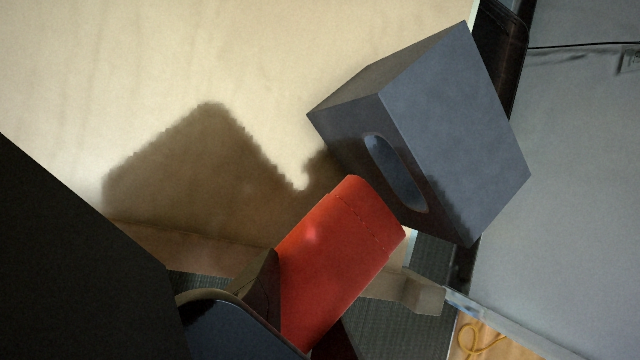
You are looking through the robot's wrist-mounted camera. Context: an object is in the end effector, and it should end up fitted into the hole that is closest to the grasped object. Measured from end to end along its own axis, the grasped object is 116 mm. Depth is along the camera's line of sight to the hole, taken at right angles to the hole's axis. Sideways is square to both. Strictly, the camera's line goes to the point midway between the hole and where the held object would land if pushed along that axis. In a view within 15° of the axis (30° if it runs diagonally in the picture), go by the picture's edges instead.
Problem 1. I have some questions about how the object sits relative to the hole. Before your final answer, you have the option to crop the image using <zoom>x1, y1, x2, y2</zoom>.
<zoom>230, 90, 500, 360</zoom>
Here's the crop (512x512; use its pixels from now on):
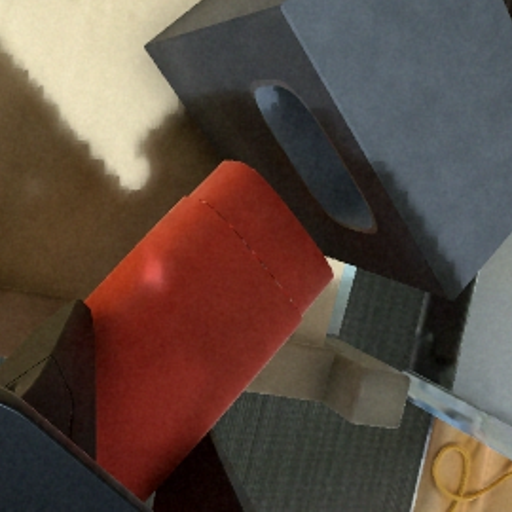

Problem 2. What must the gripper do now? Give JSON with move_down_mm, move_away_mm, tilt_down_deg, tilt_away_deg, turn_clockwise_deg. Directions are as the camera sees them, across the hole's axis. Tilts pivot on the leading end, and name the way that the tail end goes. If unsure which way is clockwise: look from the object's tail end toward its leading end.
{"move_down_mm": -4.7, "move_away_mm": -10.4, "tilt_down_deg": -3, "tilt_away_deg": -1, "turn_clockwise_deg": 0}

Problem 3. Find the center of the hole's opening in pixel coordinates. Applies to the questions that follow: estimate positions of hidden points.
(313, 159)

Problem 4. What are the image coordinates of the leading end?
(279, 219)

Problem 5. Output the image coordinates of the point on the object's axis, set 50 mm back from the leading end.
(137, 376)

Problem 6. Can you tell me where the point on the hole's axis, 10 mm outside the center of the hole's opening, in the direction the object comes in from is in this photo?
(285, 187)

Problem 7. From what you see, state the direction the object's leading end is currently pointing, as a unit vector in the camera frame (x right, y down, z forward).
[0.69, -0.68, 0.26]

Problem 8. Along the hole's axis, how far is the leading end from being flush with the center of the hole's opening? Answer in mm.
13 mm

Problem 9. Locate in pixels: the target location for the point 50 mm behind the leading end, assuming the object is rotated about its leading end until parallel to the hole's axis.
(129, 368)

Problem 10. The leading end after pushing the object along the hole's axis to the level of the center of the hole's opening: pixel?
(314, 186)
